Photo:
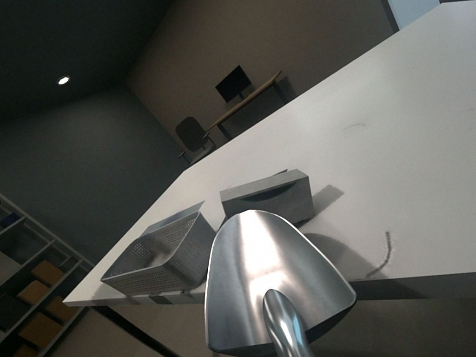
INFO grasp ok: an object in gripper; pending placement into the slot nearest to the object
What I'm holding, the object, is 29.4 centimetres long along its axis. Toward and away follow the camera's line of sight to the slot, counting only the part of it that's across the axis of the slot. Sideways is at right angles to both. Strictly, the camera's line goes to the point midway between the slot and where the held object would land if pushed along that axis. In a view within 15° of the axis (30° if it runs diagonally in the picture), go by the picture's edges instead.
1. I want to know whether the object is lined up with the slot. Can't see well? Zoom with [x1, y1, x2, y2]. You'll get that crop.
[70, 67, 360, 357]
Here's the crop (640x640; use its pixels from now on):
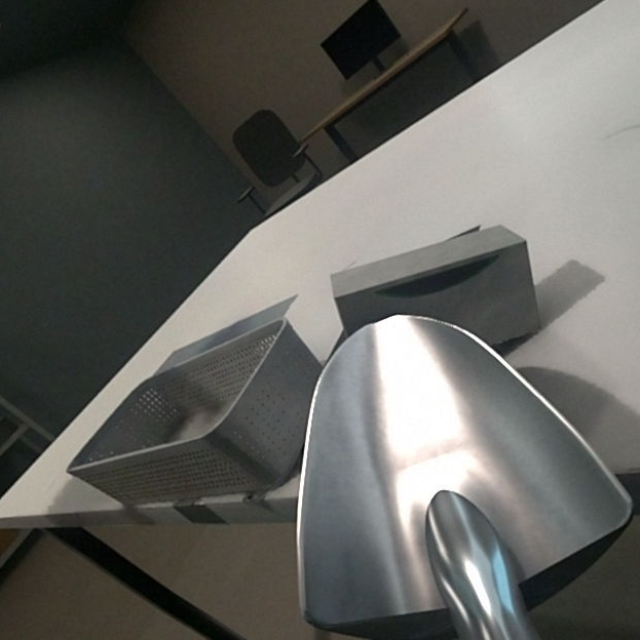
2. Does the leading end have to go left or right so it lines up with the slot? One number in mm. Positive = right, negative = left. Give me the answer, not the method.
34
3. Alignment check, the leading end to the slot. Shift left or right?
Right
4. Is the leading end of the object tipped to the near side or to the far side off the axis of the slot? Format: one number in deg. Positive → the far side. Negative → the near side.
-2
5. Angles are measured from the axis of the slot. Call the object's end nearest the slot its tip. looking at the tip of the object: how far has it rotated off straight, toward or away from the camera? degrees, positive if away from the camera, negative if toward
-2°
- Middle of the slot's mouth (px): (439, 282)
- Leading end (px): (380, 320)
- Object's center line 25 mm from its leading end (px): (390, 347)
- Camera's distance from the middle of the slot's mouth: 23.9 cm
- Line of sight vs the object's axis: 28°
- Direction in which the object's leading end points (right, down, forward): [-0.15, -0.30, 0.94]
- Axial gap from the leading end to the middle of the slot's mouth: 14 mm
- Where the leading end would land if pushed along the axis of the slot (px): (376, 309)
